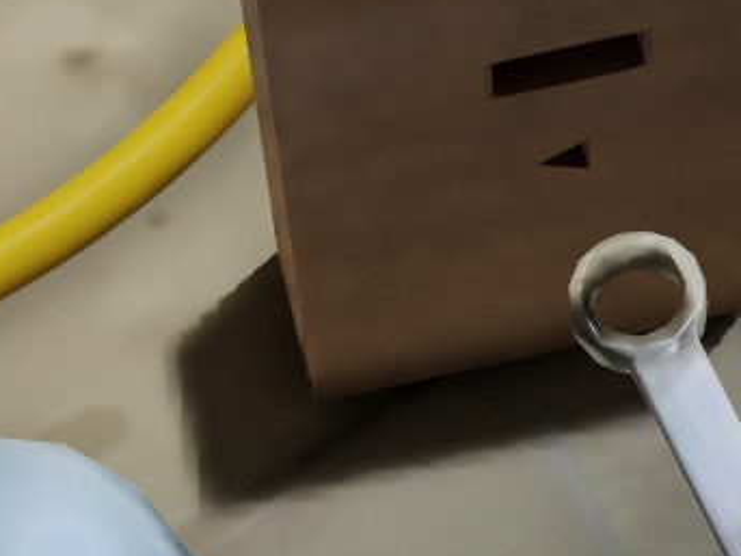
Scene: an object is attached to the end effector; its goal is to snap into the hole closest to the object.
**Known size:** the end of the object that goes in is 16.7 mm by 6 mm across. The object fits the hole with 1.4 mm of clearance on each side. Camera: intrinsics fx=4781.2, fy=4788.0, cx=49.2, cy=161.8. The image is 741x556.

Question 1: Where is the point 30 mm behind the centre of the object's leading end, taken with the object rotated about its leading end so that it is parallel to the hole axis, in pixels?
(671, 465)
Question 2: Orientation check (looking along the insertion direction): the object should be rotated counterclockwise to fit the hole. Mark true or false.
False
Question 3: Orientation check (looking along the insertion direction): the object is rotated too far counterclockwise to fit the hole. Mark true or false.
True
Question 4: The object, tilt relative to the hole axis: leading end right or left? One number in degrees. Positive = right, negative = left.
-10
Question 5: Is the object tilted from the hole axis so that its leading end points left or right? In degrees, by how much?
left, 10°
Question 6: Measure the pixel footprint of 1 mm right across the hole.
8.1
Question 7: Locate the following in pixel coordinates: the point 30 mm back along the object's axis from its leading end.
(714, 450)
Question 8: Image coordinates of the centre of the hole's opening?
(568, 65)
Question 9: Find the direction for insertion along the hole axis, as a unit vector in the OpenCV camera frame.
[-0.18, -0.85, 0.49]
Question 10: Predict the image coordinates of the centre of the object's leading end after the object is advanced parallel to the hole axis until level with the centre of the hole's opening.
(560, 67)
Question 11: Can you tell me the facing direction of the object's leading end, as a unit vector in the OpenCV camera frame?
[-0.35, -0.79, 0.51]
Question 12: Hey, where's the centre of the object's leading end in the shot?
(610, 247)
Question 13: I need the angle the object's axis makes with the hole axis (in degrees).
10°
